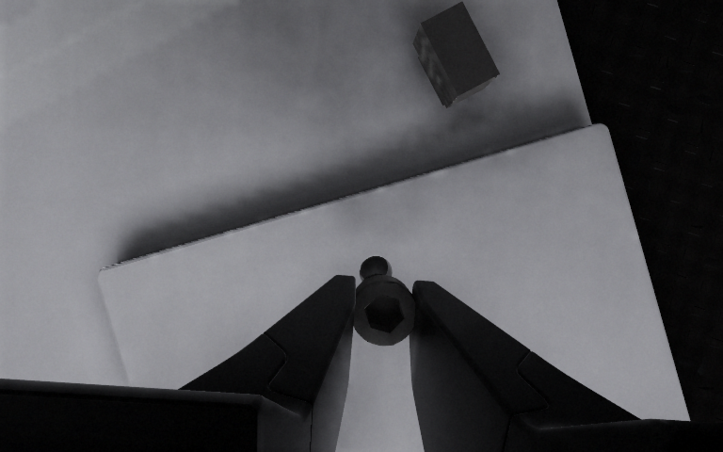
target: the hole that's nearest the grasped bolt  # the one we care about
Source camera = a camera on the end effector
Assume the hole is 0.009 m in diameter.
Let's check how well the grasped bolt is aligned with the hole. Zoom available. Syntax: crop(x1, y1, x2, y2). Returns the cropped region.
crop(330, 240, 430, 340)
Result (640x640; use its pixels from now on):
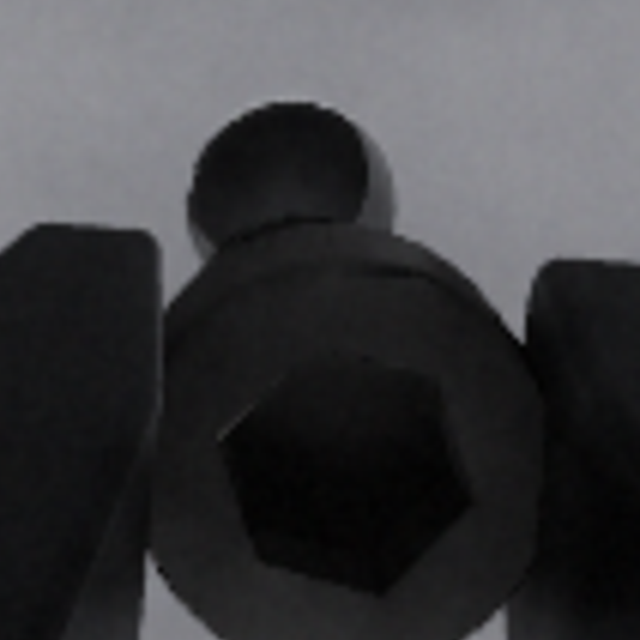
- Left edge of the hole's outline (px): (188, 204)
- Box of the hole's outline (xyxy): [189, 101, 393, 306]
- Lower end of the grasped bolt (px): (294, 319)
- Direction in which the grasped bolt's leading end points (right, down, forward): [-0.03, -0.04, 1.00]
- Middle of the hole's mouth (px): (291, 204)

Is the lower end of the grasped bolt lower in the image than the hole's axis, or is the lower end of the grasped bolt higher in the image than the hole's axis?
Lower

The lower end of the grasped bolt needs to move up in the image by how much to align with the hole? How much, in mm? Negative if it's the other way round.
2.4
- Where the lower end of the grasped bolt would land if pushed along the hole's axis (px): (268, 259)

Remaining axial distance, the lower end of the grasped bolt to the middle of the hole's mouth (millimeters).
Unclear when looking along the axis: probably 6 to 22 mm. A side view would settle it.

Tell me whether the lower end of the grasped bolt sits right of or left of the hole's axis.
Left
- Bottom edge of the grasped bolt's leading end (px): (294, 428)

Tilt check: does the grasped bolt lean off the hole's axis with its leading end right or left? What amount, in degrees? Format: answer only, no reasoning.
Right, 0.2°
